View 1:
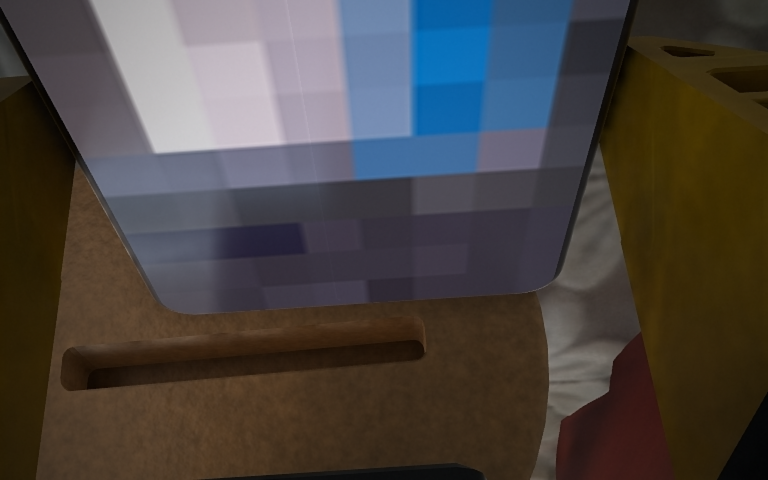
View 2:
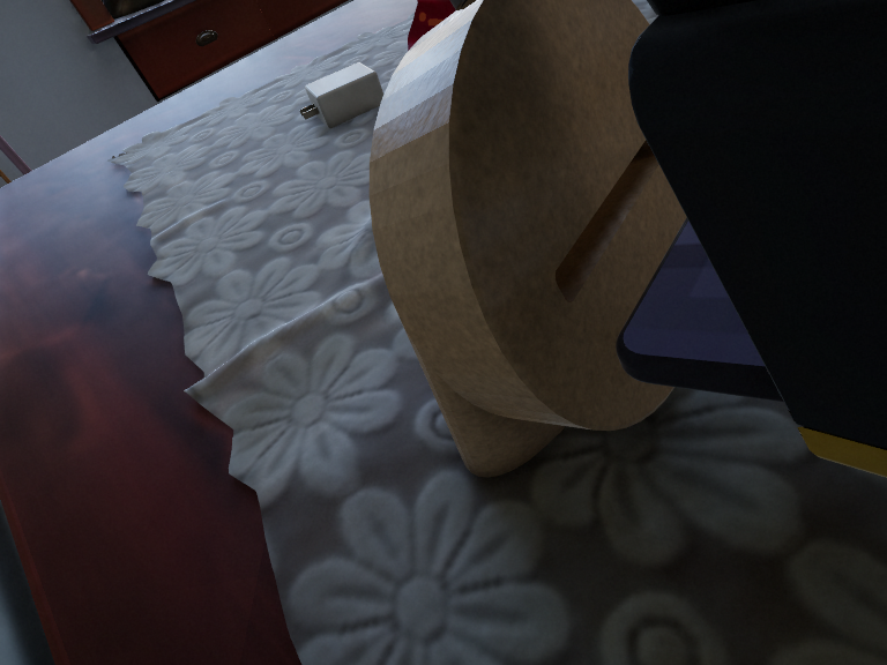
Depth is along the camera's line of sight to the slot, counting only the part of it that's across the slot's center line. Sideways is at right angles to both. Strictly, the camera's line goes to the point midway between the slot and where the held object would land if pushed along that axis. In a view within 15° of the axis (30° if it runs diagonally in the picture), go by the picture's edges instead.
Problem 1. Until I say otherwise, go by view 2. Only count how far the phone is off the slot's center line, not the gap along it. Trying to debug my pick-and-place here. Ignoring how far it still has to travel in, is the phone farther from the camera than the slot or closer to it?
Closer
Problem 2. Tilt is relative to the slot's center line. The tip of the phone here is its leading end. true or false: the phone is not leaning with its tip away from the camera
true
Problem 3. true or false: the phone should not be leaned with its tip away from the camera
false
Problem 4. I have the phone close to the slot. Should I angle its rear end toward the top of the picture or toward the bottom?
Top
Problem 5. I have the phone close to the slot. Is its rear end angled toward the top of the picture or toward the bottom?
Bottom
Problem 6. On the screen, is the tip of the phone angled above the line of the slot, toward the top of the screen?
Yes
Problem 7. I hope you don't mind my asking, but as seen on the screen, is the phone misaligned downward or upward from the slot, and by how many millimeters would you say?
Downward, 15.3 mm
